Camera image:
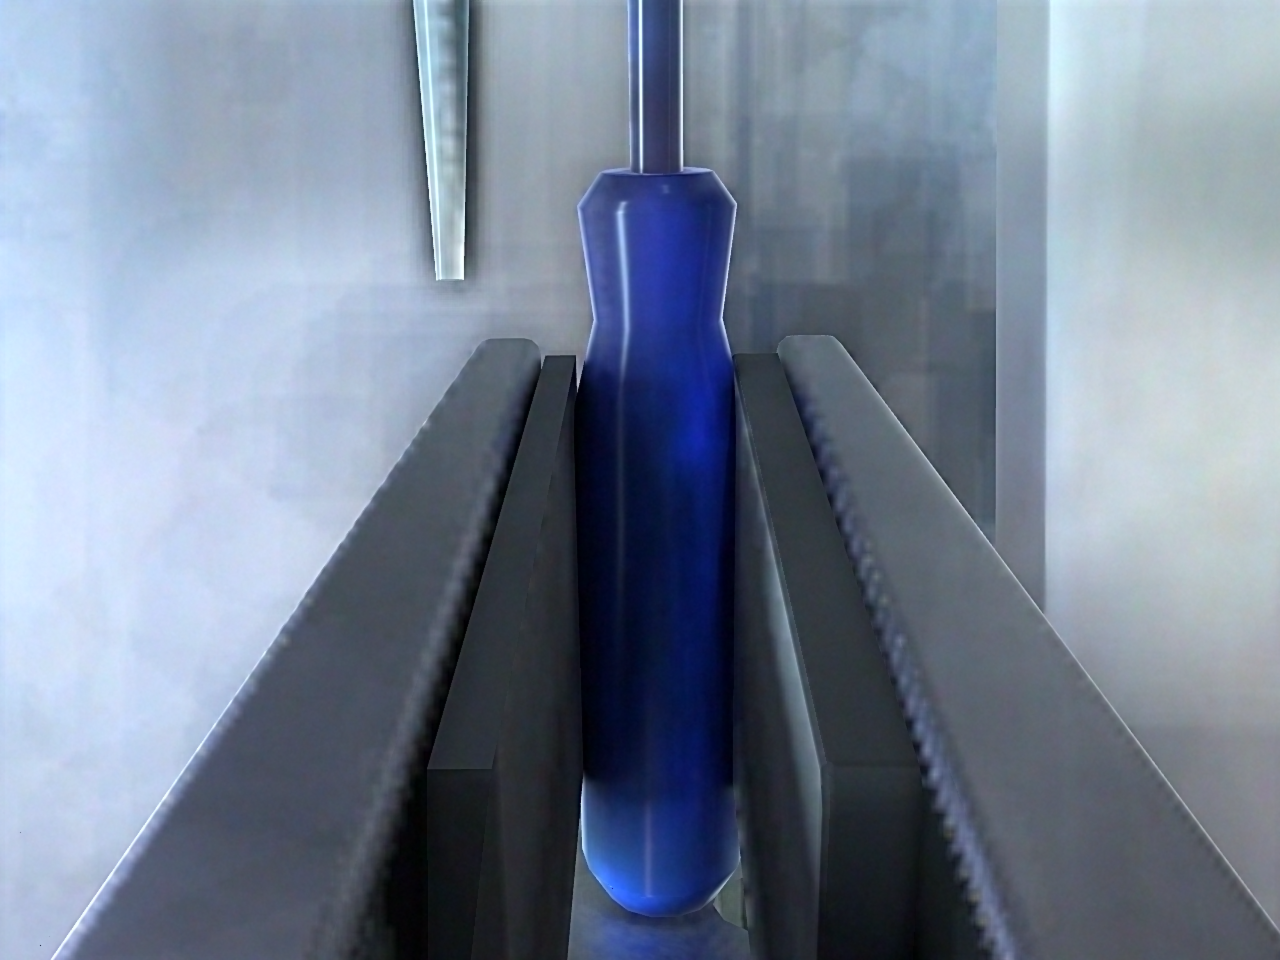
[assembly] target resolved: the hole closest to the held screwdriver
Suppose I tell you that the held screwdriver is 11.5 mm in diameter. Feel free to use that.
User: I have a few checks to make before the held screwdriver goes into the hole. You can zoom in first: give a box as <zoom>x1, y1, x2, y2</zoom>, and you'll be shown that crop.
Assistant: <zoom>270, 190, 1040, 960</zoom>
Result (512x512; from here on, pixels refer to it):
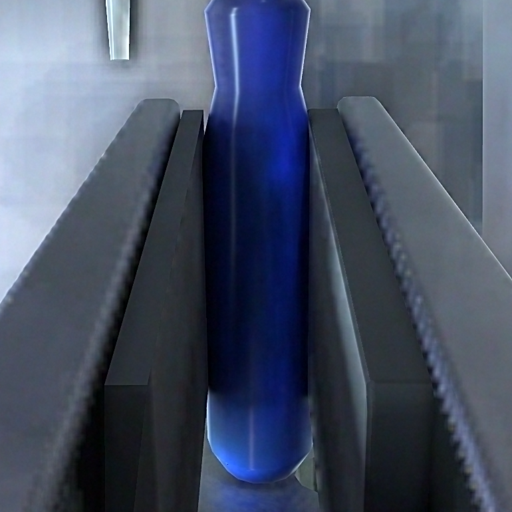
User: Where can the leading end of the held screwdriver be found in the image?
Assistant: (261, 461)
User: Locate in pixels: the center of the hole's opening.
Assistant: (353, 474)
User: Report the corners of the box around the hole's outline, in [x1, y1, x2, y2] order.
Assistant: [294, 453, 412, 498]
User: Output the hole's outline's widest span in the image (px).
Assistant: 118 px
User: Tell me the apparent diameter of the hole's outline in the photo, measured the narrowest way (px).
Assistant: 45 px
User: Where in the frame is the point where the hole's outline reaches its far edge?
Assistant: (350, 452)
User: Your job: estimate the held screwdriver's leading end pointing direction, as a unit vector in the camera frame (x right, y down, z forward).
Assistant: [0.01, 0.95, 0.31]
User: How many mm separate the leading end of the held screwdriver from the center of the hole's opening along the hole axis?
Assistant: 1.3 mm
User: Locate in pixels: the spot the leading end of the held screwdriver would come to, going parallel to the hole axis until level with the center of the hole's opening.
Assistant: (261, 473)
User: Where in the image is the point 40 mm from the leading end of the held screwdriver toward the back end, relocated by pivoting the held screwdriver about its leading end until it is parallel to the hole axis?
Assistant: (255, 88)
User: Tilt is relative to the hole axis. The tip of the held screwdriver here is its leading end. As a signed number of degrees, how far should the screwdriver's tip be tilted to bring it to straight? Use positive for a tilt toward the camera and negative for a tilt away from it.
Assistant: +13°
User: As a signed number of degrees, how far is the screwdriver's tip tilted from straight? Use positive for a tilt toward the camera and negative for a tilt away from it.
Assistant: -13°
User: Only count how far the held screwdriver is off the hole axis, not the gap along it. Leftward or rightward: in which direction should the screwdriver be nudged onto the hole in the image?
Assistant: Rightward
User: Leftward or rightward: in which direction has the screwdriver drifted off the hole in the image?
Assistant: Leftward
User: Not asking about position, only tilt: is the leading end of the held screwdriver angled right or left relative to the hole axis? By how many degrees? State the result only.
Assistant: left, 1°
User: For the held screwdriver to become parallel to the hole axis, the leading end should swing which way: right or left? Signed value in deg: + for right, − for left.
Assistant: 1
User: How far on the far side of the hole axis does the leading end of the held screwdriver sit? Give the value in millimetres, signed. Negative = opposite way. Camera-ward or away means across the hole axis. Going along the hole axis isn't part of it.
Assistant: 0.0
